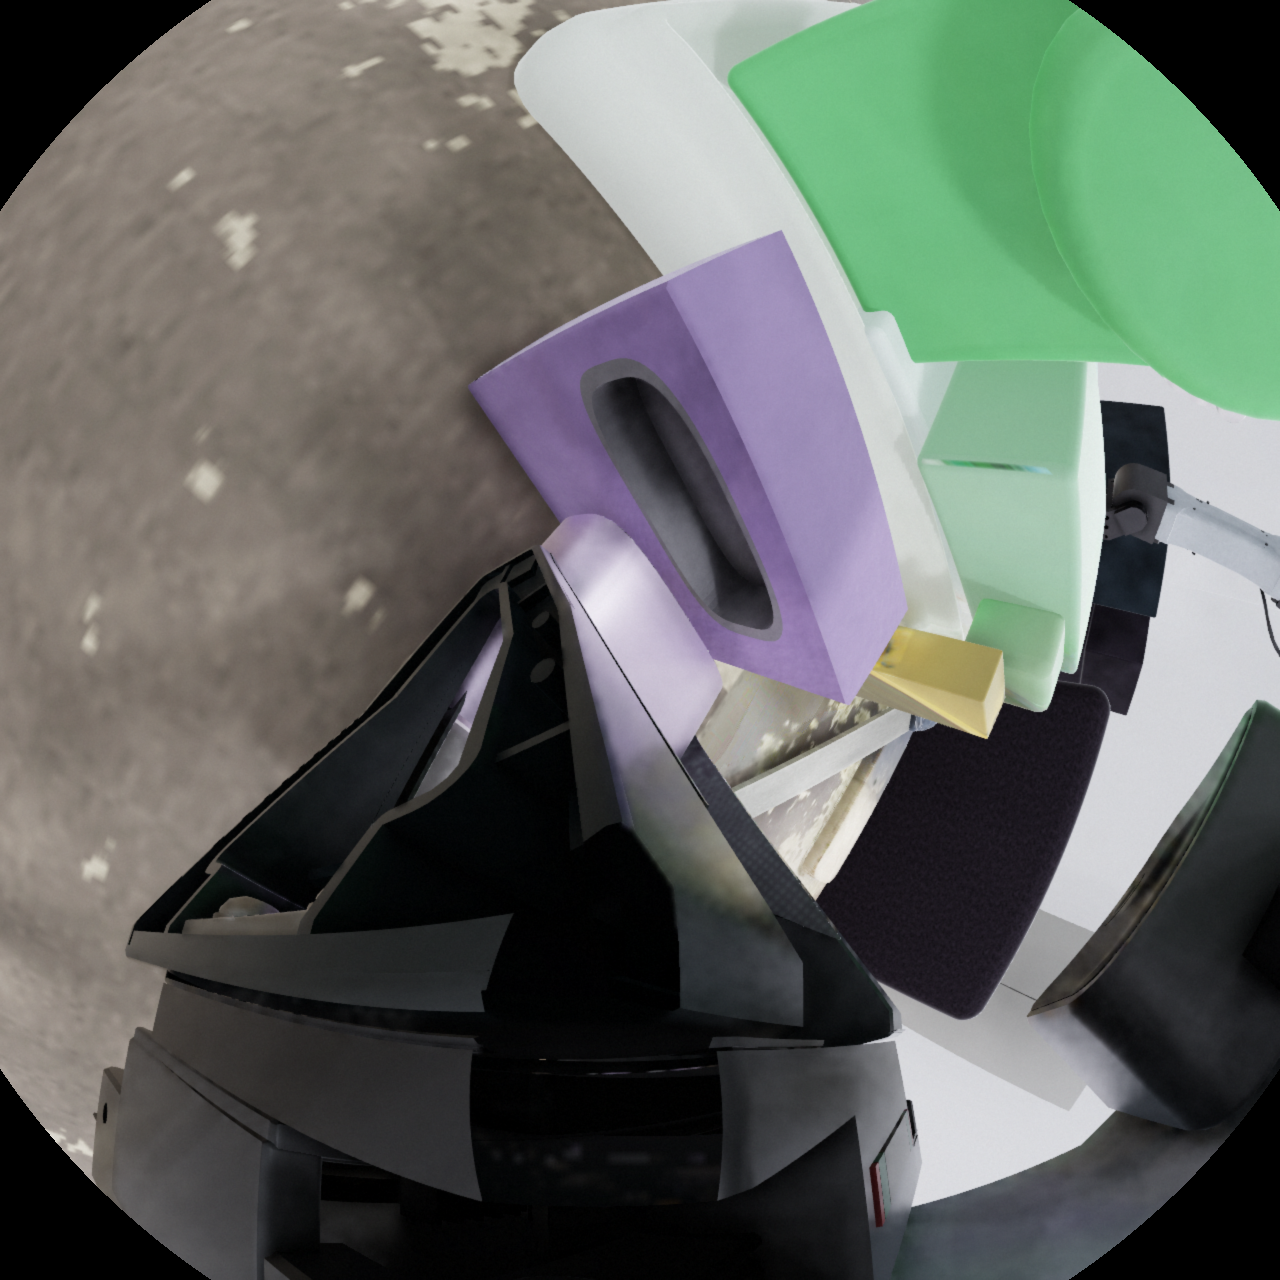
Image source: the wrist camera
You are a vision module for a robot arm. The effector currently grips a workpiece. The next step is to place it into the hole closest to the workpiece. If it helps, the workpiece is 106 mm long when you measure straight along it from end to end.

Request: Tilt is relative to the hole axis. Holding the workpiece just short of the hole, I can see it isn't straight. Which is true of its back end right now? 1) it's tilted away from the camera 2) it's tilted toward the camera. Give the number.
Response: 2
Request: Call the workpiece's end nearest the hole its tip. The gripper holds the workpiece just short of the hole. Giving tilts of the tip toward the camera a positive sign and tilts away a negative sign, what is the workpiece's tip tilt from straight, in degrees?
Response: -7°
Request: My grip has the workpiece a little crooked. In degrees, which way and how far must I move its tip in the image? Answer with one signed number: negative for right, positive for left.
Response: -7°
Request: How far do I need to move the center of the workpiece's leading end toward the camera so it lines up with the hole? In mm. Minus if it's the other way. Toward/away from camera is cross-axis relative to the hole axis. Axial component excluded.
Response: 21.7
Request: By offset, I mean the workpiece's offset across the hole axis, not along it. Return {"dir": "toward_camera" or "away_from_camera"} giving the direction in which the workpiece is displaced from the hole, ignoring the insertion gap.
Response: {"dir": "away_from_camera"}
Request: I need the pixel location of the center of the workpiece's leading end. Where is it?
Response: (652, 607)
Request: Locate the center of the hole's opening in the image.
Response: (688, 517)
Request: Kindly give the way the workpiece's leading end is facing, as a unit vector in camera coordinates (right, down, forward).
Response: [0.52, -0.75, 0.42]
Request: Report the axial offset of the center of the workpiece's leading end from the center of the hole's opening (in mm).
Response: 8.9 mm
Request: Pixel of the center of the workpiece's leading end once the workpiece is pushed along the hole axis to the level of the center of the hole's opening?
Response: (678, 579)
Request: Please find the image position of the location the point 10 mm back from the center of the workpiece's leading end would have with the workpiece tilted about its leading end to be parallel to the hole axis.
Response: (621, 640)
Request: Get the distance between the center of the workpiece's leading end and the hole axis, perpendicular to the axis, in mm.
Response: 22.9 mm
